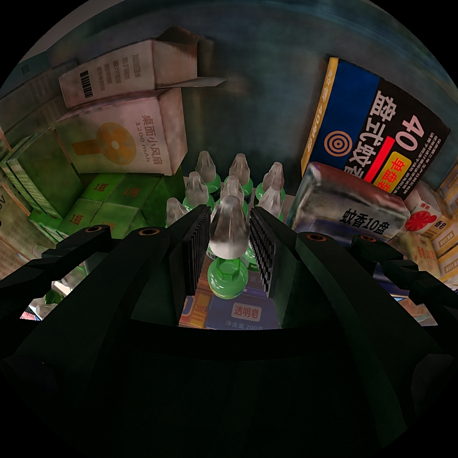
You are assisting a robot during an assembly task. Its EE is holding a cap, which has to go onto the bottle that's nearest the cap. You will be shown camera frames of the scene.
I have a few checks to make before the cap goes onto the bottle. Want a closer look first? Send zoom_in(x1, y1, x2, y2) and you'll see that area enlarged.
zoom_in(160, 190, 280, 310)
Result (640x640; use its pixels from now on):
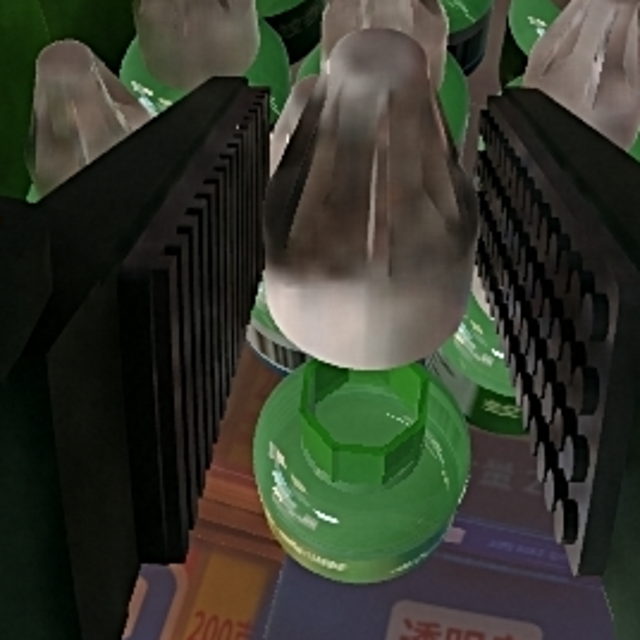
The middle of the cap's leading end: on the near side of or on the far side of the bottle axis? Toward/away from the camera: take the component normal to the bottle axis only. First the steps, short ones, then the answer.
Leading end at [367, 284], bottle at [364, 394]
Gap along the axis ≈ 32.6 mm
Pushed straight on, it lands at [363, 381]
Its miss has a component of 12.4 px to the far side
Scale that way ≈ 5.74 px/mm
Offset = 12.4 / 5.74 = 2.2 mm
Final answer: Far side
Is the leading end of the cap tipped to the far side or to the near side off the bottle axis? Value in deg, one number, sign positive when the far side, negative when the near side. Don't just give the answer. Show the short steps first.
If it were straight, the cap would be seen about 29° from end-on
It's seen about 37° from end-on
Its tail end leans 37 - 29 = 8° to the far side, so its leading end points to the near side
Final answer: -8
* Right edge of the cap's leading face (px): [470, 288]
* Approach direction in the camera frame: [-0.02, 0.55, 0.84]
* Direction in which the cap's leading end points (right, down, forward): [-0.03, 0.66, 0.75]
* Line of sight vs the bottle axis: 22°
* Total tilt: 8°
